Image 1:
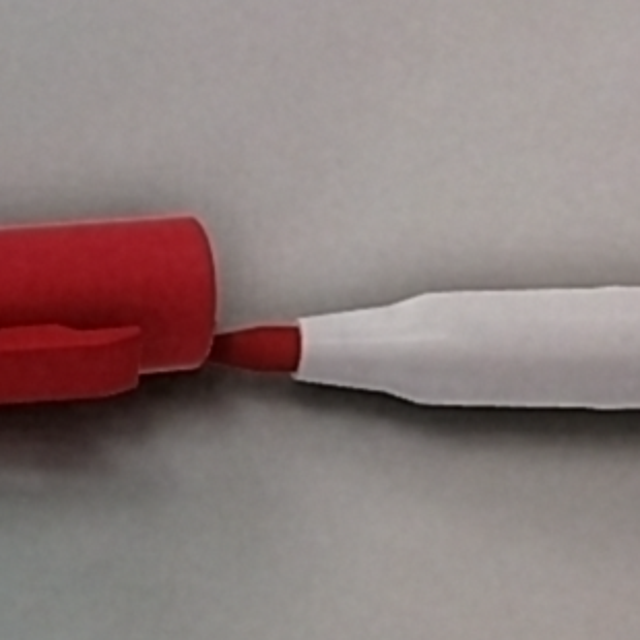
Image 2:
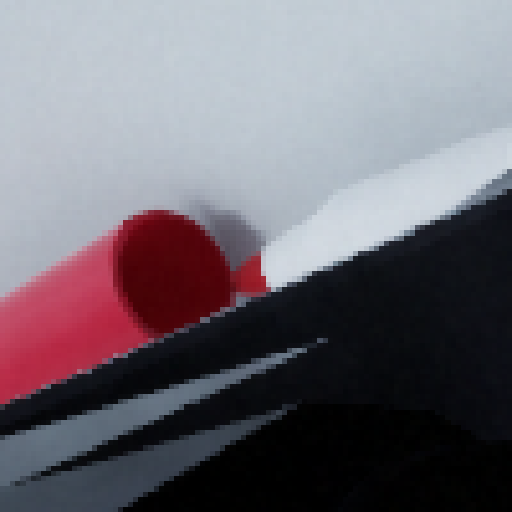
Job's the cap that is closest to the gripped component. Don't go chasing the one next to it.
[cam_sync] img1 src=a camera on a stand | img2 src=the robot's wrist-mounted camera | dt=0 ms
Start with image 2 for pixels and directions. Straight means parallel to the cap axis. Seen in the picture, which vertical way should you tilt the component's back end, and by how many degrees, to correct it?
Up, 7°

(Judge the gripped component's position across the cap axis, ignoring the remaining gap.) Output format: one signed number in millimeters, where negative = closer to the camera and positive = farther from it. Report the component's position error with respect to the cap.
4.0

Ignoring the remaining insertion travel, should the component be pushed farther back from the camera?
No.

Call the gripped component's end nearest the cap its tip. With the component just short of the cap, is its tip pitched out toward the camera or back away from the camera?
Back away from the camera

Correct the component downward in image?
No

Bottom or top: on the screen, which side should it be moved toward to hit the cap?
top

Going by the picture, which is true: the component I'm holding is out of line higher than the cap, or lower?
lower
